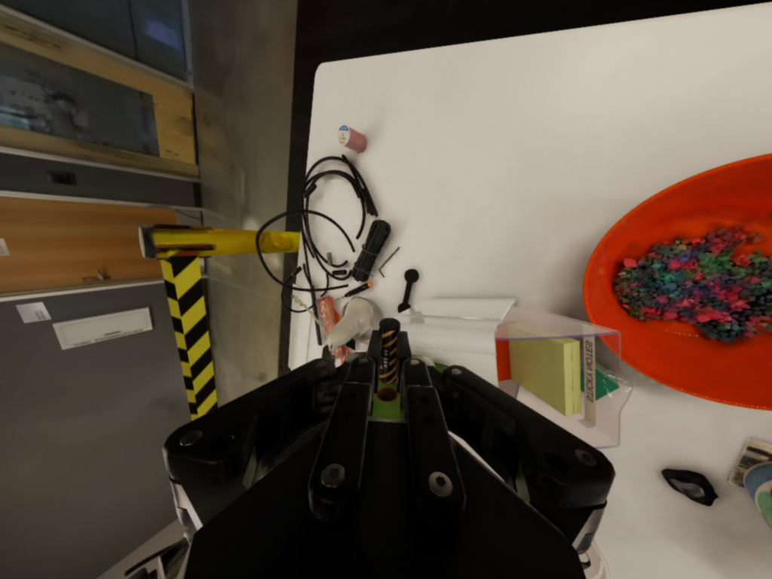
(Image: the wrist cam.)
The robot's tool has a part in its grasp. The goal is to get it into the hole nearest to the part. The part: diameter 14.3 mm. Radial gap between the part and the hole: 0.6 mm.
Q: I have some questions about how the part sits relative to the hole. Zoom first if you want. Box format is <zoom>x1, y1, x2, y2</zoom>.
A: <zoom>310, 320, 440, 450</zoom>
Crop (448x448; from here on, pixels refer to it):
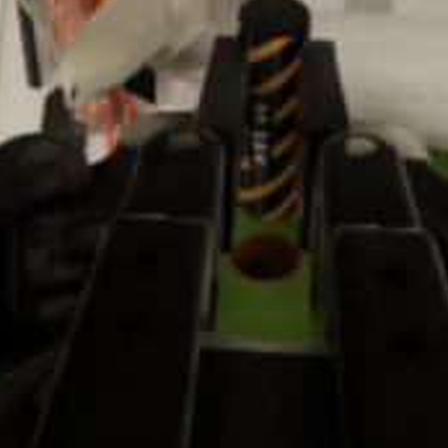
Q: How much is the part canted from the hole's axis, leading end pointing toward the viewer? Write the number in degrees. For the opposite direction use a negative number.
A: -13
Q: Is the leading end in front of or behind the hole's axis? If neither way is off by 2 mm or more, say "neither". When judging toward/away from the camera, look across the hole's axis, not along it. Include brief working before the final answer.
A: Leading end at (267, 199), hole at (265, 256)
Gap along the axis ≈ 17.9 mm
Pushed straight in, it lands at (265, 269)
Its miss has a component of 12.5 px toward the viewer
Scale that way ≈ 3.02 px/mm
Offset = 12.5 / 3.02 = 4.1 mm
Answer: In front
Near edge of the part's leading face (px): (267, 225)
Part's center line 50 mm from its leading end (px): (274, 12)
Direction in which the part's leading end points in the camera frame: [-0.02, 0.90, 0.44]
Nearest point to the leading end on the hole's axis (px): (267, 188)
